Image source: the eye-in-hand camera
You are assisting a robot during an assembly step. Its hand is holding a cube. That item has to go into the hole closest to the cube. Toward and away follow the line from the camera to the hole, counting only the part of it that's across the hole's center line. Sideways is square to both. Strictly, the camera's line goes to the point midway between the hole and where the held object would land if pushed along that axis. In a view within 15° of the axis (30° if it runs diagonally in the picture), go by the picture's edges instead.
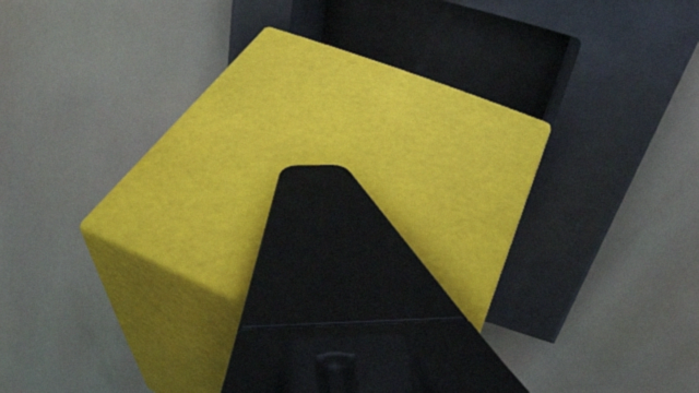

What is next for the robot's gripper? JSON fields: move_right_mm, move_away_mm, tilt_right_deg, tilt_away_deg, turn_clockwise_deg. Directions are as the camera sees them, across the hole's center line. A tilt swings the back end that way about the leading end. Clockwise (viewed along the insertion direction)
{"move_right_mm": -0.4, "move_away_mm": -4.6, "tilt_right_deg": 0, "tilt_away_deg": -19, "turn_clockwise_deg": -2}

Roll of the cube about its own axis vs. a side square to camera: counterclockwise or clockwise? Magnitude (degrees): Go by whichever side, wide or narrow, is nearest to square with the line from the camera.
12 degrees counterclockwise
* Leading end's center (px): (384, 174)
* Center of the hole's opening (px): (404, 134)
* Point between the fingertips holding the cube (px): (311, 264)
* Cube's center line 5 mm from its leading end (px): (376, 189)
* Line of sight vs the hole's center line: 26 degrees
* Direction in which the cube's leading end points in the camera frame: [0.40, -0.68, 0.61]
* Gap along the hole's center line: 14.2 mm
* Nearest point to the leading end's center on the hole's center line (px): (391, 158)
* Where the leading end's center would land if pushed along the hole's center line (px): (397, 149)
